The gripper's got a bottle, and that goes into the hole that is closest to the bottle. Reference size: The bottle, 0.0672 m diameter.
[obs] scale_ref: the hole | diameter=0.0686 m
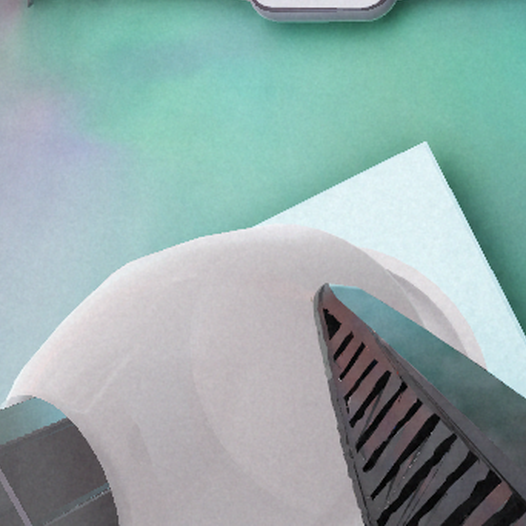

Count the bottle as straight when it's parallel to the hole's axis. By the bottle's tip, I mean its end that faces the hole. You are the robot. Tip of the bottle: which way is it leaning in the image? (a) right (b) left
a

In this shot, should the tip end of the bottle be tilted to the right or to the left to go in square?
It should be tilted to the left.

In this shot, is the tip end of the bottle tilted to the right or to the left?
It's tilted to the right.

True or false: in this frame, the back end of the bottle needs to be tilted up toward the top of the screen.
True

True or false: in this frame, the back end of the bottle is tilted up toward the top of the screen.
False

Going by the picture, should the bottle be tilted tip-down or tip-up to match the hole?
tip-down

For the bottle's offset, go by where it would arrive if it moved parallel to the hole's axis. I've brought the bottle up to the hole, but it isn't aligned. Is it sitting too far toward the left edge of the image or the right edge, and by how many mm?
The left edge, 3 mm

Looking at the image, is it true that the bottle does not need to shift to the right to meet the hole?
No

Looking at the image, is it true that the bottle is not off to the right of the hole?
Yes

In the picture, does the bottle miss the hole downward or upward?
It misses upward in the picture.

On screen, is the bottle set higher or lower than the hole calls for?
higher
